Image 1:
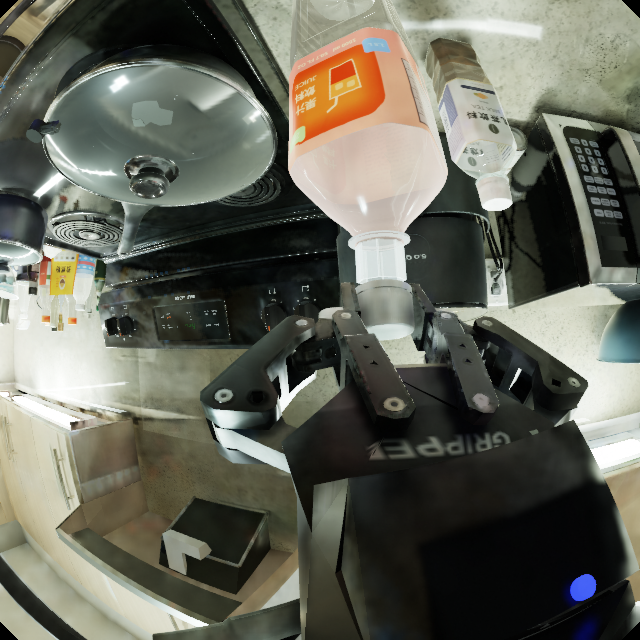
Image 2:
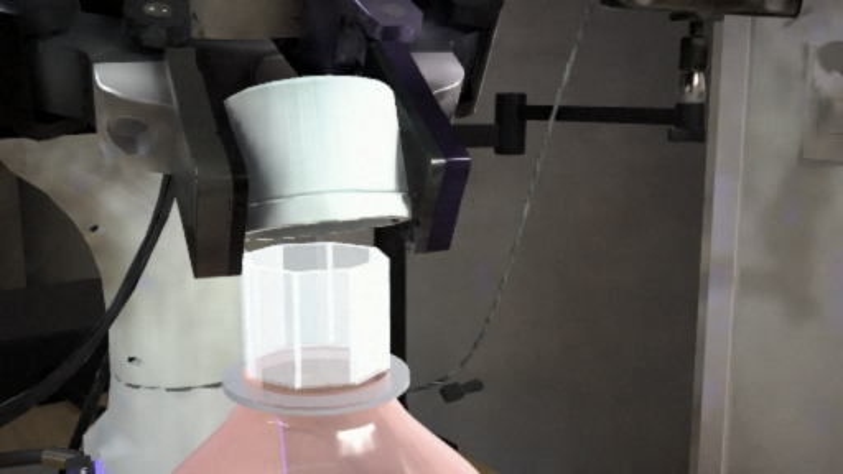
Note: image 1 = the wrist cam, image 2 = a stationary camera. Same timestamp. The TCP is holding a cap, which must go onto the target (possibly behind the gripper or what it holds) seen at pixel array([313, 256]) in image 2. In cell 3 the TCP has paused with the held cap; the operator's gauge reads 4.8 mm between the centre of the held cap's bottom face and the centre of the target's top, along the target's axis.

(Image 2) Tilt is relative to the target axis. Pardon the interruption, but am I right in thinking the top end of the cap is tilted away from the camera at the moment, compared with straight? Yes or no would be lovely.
Yes

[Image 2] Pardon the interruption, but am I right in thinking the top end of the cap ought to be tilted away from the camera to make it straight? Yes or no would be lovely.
No

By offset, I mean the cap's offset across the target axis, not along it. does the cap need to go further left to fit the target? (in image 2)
yes

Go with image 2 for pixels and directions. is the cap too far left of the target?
no

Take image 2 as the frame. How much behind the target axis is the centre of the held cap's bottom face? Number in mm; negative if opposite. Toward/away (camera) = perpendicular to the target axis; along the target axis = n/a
-2.4

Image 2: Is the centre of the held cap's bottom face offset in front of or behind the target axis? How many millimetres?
2.4 mm in front

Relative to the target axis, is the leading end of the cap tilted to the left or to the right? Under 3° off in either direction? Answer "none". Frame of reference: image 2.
Right
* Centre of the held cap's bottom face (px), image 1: (382, 291)
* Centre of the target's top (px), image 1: (381, 281)
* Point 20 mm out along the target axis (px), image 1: (383, 319)
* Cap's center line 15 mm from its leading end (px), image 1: (384, 317)
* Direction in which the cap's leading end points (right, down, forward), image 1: [0.00, -0.94, 0.34]
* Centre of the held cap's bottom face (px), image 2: (321, 230)
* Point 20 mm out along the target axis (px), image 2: (310, 141)
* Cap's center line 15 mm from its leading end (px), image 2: (311, 144)
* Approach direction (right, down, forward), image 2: [0.00, 0.98, 0.17]
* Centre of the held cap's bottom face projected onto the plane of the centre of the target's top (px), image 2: (321, 258)
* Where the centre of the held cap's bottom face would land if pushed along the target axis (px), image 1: (381, 282)

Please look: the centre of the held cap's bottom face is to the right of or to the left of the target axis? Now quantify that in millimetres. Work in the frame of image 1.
0.3 mm right

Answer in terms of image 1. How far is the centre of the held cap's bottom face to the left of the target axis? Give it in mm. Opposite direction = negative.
-0.3

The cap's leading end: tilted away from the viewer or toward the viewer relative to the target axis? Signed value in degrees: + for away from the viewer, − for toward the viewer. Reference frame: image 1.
16

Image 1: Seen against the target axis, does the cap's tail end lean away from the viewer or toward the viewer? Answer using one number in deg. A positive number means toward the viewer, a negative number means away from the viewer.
16
